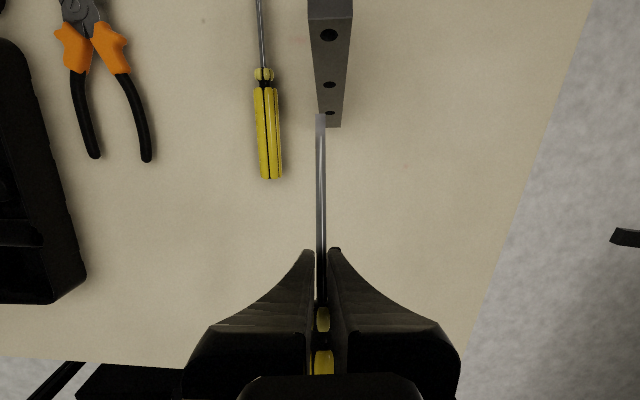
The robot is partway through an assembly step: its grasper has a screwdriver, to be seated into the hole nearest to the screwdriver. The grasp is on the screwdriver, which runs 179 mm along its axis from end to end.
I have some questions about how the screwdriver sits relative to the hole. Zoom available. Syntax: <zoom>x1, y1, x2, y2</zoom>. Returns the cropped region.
<zoom>250, 20, 400, 170</zoom>
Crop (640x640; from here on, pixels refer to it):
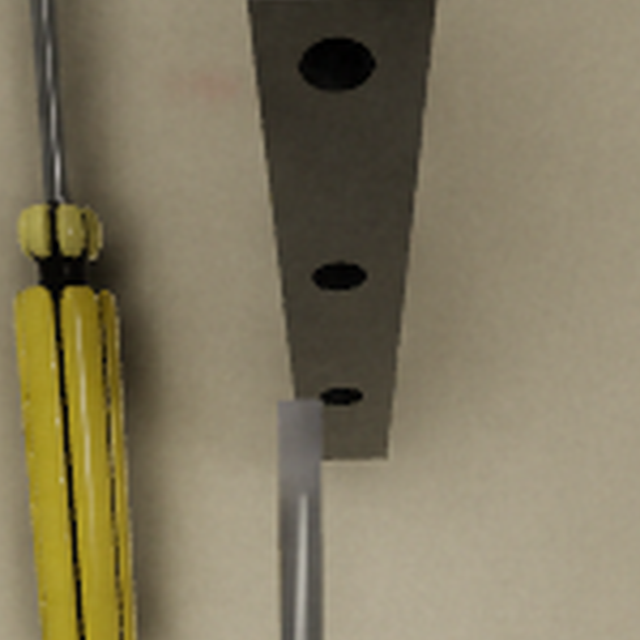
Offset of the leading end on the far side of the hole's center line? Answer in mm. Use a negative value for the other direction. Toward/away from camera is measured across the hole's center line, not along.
-5.3
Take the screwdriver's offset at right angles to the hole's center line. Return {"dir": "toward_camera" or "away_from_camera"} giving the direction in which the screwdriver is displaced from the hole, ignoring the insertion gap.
{"dir": "toward_camera"}
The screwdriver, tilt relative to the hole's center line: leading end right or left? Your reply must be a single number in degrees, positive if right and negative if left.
0
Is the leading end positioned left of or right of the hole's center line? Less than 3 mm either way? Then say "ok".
Left
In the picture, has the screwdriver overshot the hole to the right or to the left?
It has overshot to the left.
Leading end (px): (299, 401)
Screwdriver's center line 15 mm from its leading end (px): (300, 530)
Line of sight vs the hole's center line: 62°
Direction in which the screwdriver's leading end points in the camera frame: [-0.01, -1.00, 0.04]
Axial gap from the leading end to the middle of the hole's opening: 17.3 mm
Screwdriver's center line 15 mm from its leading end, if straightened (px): (301, 530)
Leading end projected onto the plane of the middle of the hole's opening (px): (297, 254)
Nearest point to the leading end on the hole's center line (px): (341, 418)
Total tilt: 1°
